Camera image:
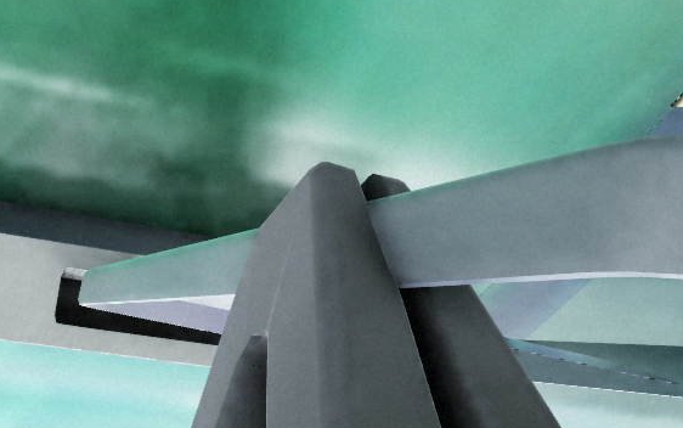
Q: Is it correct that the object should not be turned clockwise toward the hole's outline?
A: Yes
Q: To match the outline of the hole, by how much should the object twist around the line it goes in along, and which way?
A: Anticlockwise, 3°.
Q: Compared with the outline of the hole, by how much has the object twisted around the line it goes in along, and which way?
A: Clockwise, 3°.
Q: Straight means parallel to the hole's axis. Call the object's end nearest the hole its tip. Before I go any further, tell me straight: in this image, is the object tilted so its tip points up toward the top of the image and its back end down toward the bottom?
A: Yes
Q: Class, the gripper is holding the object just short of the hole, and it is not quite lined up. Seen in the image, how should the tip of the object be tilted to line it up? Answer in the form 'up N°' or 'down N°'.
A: down 2°
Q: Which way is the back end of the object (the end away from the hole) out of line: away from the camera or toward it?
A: Away from the camera
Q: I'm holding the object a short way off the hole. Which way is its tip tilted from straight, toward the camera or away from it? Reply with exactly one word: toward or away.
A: toward
